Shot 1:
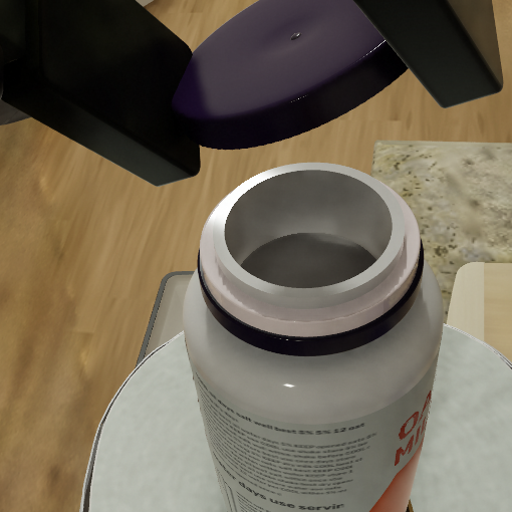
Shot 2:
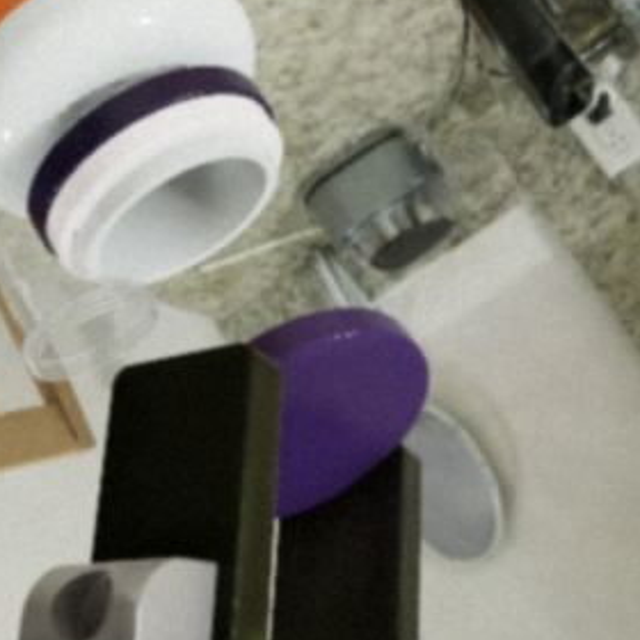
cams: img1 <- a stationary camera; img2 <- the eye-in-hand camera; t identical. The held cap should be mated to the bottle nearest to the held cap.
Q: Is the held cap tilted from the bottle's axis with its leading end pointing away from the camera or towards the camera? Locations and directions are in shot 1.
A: towards
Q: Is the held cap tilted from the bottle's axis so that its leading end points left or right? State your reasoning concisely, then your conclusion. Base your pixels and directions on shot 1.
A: Leading end at [303, 64]
10 mm back along its center line: [275, 1]
If it were straight, that would be at [301, 0]
The difference has a component of 26.4 px left
At about 7.72 px/mm, that's 26.4 / 7.72 = 3.4 mm
Its back end leans asin(3.4 / 10) = 20° that way, so its leading end points right
Answer: right
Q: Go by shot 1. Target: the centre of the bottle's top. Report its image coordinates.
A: [306, 224]
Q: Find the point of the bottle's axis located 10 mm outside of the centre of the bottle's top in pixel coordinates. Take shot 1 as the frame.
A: [305, 181]
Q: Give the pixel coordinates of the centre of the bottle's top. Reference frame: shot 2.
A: [185, 223]
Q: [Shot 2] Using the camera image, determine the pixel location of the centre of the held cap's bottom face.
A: [296, 410]
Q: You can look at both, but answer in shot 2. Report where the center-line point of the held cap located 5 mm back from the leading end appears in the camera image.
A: [312, 436]
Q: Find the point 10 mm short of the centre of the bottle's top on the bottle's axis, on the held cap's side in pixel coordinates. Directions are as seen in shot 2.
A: [218, 278]
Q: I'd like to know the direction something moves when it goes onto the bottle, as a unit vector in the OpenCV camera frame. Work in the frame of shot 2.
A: [-0.50, -0.84, 0.20]
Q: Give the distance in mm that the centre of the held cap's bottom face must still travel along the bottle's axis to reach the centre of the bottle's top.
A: 32.7 mm
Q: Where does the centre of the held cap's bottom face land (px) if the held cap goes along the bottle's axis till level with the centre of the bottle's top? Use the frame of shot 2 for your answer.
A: [185, 223]
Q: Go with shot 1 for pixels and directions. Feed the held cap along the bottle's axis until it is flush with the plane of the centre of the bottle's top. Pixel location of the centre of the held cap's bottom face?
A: [307, 225]
